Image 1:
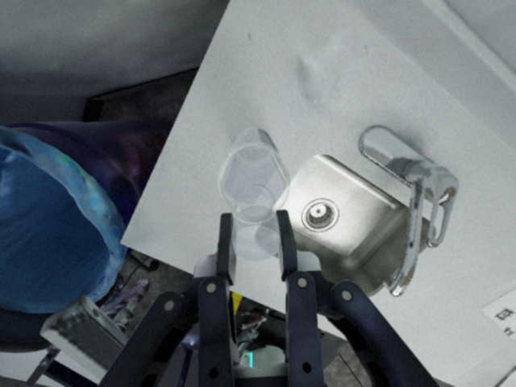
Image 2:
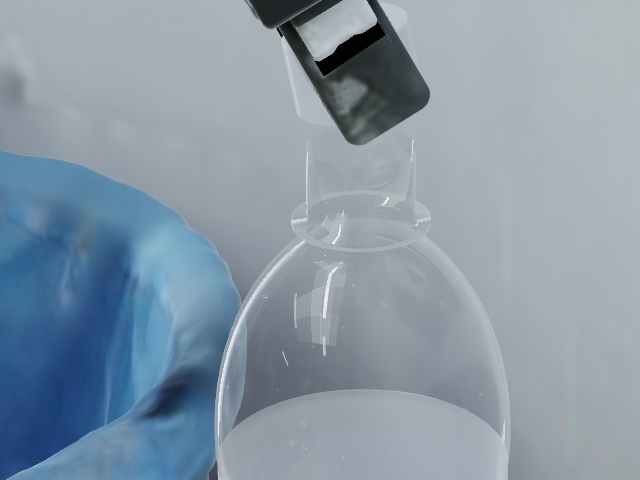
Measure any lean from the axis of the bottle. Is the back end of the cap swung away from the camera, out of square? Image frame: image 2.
No
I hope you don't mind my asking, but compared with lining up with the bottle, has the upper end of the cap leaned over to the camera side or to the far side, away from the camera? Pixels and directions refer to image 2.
Camera side
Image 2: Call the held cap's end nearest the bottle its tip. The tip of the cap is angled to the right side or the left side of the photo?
It is angled to the right side.
